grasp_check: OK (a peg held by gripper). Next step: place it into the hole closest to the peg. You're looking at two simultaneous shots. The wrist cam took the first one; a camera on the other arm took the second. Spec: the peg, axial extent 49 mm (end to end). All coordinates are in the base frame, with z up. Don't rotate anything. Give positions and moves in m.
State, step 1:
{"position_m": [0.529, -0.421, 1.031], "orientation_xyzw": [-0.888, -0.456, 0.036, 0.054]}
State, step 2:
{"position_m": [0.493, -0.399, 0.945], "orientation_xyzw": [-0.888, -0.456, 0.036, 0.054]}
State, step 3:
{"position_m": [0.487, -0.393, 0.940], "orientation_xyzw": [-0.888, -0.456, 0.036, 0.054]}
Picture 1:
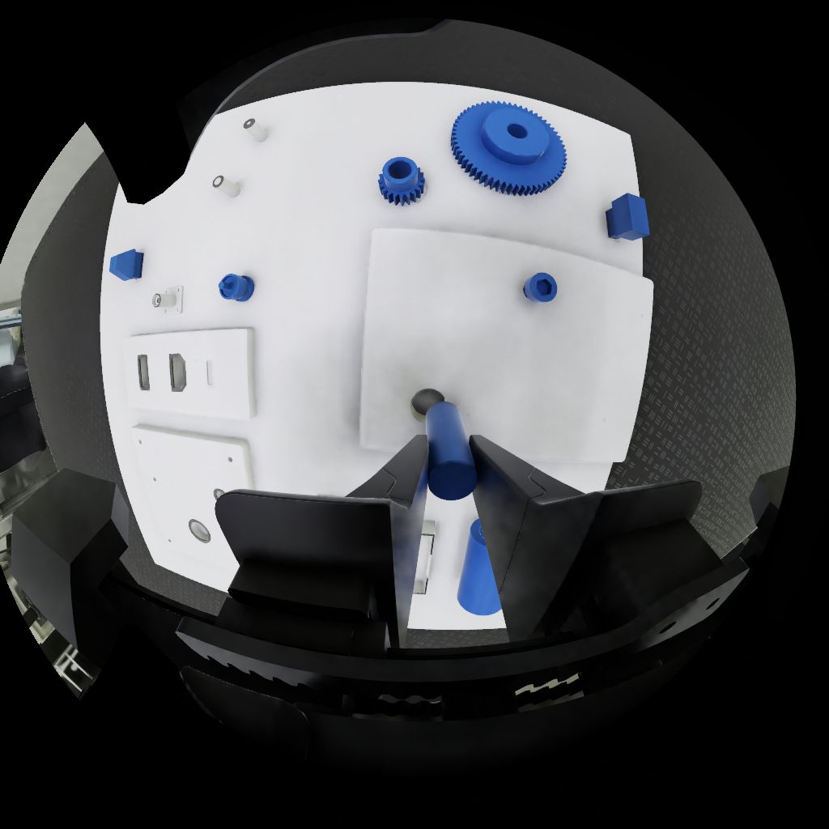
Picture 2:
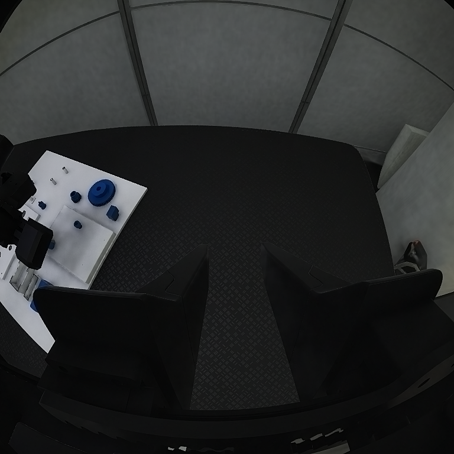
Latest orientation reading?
[-0.888, -0.456, 0.036, 0.054]

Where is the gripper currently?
[0.487, -0.393, 0.940]

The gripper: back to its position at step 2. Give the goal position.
[0.493, -0.399, 0.945]
